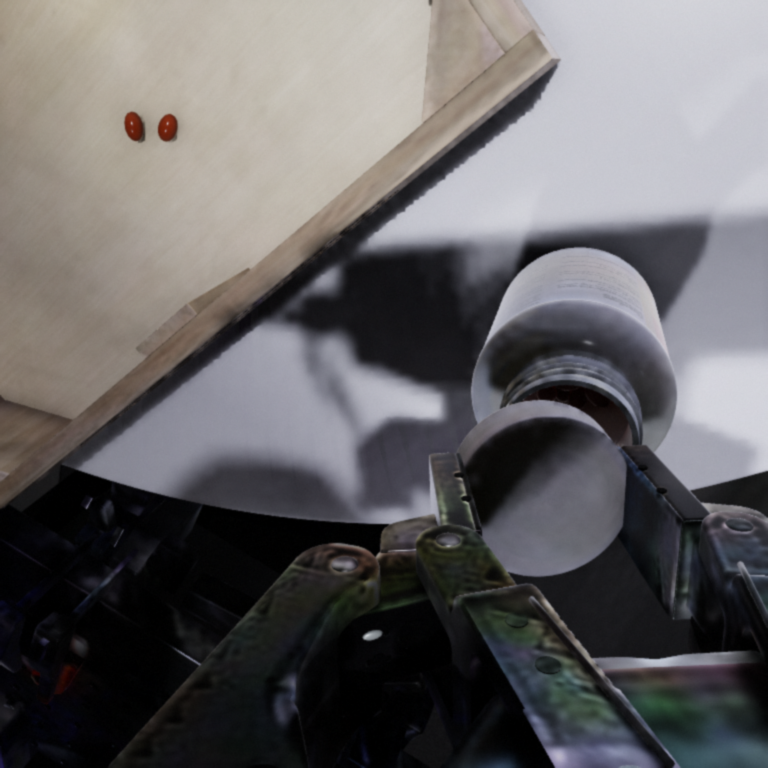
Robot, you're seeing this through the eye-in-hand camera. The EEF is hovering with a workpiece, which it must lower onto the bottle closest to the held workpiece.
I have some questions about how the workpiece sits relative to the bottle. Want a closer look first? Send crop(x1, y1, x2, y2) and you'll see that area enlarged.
crop(370, 320, 730, 680)
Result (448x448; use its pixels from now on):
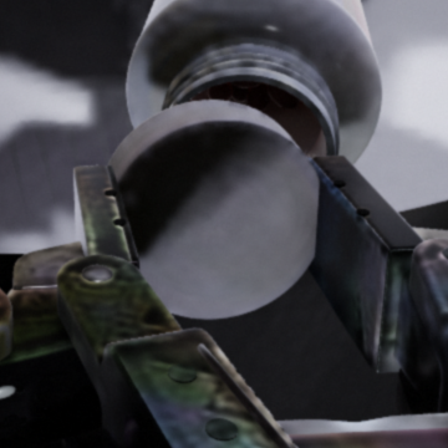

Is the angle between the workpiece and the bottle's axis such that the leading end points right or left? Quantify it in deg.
16 deg left

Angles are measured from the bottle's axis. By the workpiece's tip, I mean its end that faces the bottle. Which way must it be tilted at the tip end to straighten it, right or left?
right

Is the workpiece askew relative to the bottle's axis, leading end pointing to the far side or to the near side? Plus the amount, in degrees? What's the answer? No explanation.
8 deg to the far side

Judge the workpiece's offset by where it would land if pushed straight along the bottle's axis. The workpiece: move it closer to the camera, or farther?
Closer

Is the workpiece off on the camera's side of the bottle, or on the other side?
the other side

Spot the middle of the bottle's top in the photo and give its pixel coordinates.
x=245, y=151

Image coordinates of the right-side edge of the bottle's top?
x=336, y=163

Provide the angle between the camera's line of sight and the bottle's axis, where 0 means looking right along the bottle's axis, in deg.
28

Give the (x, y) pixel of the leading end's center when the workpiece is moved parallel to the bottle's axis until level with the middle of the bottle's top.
x=208, y=165

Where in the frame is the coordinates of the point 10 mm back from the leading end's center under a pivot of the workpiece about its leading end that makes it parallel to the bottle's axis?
x=199, y=227

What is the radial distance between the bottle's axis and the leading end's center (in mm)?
8.0
